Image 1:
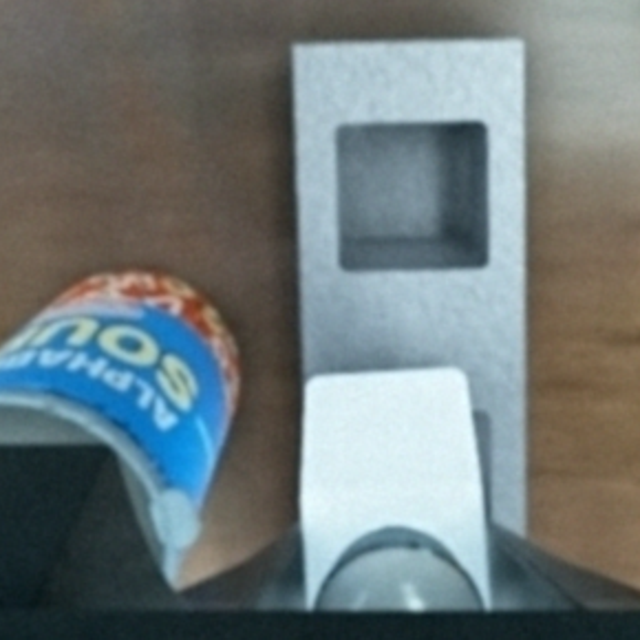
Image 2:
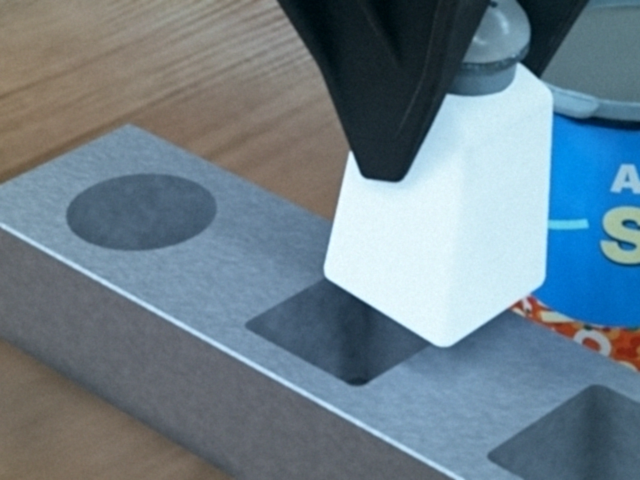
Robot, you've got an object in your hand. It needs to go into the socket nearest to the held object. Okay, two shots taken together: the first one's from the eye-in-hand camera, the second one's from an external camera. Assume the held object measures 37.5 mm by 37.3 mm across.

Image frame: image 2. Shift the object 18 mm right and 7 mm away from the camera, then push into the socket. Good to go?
Not yet. That move goes the wrong way. Tilt the object's back end 6° left and 5° away from the camera, pivoting on its leading end. Twist it 3° clockwise, as seen from its back end. Move the object 18 mm left and 7 mm away from the camera. Then guide it straight in.
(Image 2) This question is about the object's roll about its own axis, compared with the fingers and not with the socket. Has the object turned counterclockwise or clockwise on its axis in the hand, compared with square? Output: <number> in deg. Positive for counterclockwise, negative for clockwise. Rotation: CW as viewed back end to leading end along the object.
3
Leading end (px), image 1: (390, 449)
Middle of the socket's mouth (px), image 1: (417, 481)
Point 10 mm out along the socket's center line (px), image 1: (420, 504)
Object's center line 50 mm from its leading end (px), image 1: (396, 571)
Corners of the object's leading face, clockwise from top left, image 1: (307, 376), (462, 366), (473, 524), (317, 532)
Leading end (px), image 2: (434, 280)
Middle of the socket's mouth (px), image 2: (355, 322)
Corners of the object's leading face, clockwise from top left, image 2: (319, 276), (425, 212), (547, 283), (443, 352)
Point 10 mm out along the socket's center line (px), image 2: (355, 286)
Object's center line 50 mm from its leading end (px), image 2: (457, 97)
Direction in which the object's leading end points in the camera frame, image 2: [-0.07, 0.80, 0.59]
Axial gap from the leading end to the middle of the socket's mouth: 16 mm
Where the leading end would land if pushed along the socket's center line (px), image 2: (434, 338)
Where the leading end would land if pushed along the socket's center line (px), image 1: (387, 415)
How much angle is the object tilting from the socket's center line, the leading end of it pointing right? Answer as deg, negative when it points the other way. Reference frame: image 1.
0
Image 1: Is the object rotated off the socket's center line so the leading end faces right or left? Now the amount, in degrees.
0°
